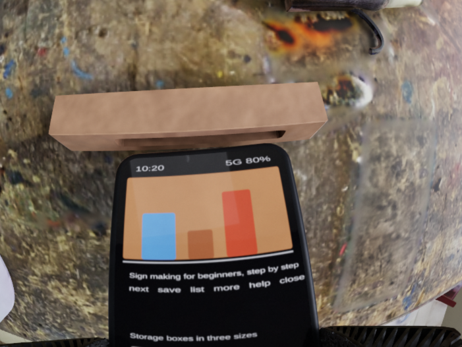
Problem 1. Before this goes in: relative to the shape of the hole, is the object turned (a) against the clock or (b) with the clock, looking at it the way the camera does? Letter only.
a
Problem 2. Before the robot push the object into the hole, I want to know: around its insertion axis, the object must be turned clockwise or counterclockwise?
Clockwise
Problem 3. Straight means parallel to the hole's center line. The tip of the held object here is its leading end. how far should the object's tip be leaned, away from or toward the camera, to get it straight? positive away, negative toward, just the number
-11°
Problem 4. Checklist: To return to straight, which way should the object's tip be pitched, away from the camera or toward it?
The tip should be pitched 11° toward the camera.
